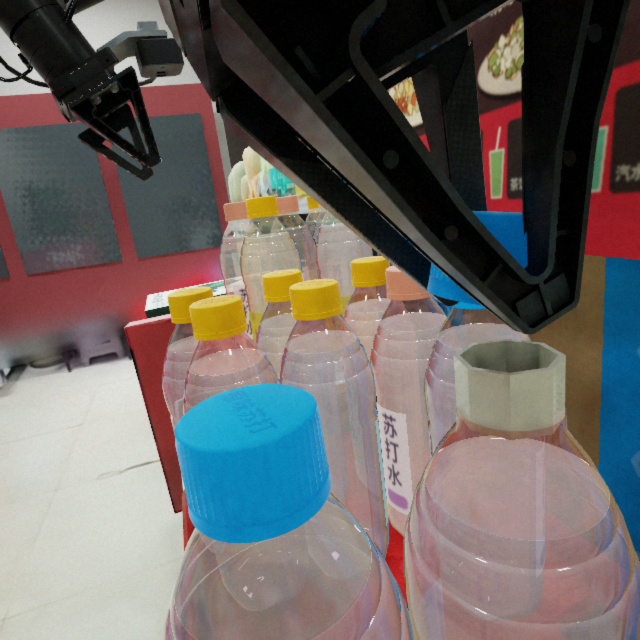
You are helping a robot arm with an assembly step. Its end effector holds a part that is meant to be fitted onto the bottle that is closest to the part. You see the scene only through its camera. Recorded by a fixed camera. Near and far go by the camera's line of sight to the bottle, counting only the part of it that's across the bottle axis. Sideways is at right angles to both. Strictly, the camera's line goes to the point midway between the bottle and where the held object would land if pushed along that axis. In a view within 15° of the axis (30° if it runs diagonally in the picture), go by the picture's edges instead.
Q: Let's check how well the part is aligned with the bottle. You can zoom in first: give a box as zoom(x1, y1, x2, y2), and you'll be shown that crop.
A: zoom(380, 180, 640, 440)
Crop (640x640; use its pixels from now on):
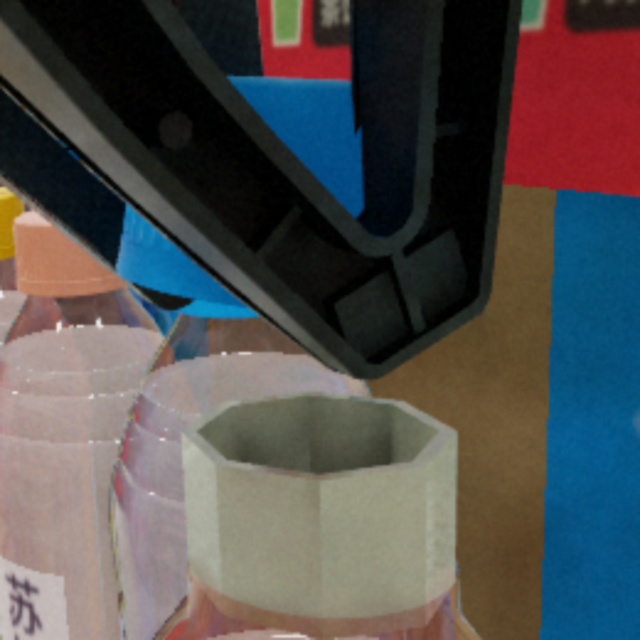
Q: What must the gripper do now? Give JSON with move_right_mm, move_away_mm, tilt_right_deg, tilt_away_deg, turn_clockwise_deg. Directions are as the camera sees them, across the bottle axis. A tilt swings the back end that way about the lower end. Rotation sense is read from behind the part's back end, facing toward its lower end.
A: {"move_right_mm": 2.9, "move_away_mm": -0.4, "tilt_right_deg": -9, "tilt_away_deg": -4, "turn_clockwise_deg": 0}
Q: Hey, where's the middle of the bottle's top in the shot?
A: [312, 431]
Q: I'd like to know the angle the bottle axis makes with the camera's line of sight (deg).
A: 69 degrees
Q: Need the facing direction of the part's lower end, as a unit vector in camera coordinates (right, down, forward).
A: [-0.04, 0.97, 0.24]
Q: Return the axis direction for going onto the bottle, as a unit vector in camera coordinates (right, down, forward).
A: [0.13, 0.96, 0.25]
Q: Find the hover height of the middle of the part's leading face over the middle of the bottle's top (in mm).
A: 16 mm
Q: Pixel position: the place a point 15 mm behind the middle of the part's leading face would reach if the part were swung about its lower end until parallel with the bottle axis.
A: [272, 130]
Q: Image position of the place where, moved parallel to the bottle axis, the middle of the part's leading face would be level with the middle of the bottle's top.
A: [281, 429]
